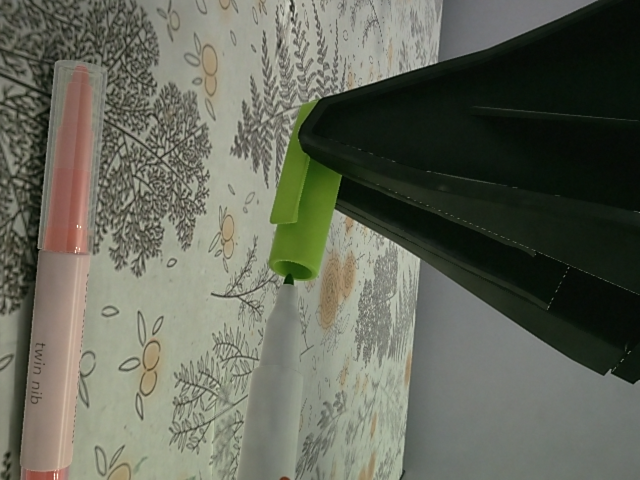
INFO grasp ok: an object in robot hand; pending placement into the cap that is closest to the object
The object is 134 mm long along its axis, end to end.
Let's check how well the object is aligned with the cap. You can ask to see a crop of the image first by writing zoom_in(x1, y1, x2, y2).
zoom_in(180, 220, 360, 400)
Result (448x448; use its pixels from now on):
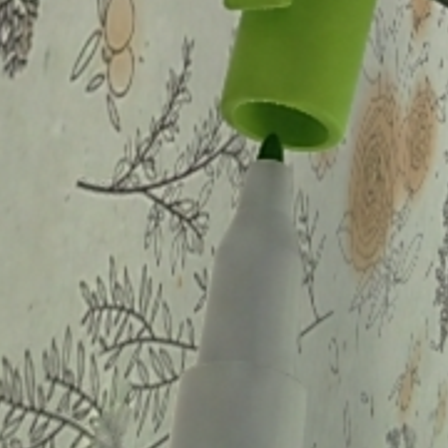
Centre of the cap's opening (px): (280, 124)
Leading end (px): (273, 133)
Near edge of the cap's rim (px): (285, 105)
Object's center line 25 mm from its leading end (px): (240, 405)
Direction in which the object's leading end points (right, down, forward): [0.08, -0.82, 0.57]
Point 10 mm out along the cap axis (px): (254, 232)

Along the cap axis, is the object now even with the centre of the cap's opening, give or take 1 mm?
Yes
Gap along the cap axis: 0.4 mm
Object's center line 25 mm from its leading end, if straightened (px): (203, 415)
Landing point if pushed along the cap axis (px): (274, 129)

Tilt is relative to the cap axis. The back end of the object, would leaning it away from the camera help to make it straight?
Yes

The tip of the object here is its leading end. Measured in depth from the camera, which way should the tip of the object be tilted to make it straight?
Toward the camera

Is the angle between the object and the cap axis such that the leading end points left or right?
Left

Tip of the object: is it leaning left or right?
Left.

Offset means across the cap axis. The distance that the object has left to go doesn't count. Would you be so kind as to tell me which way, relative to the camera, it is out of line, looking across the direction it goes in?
Away from the camera

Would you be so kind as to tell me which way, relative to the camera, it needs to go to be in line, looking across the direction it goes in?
Toward the camera
